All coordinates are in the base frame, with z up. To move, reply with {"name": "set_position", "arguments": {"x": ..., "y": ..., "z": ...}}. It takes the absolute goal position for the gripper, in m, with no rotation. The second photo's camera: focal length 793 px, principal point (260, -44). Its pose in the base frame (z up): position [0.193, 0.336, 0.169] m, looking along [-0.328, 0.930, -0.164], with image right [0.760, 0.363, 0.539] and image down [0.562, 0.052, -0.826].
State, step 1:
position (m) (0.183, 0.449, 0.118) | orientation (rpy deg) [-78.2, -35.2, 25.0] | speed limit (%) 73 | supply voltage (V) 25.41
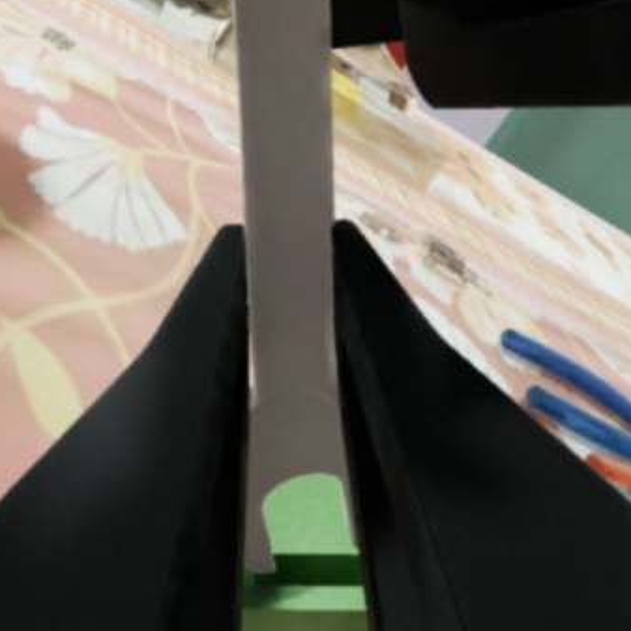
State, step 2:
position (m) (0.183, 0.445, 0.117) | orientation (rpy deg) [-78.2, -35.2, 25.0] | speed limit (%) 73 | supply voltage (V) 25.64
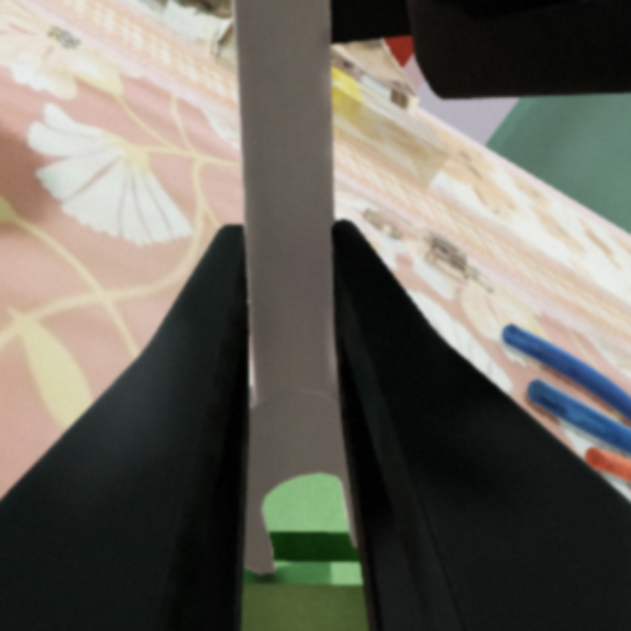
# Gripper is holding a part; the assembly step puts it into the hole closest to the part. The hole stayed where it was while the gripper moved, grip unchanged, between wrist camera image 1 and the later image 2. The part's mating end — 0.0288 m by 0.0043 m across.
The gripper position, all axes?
(0.183, 0.445, 0.117)
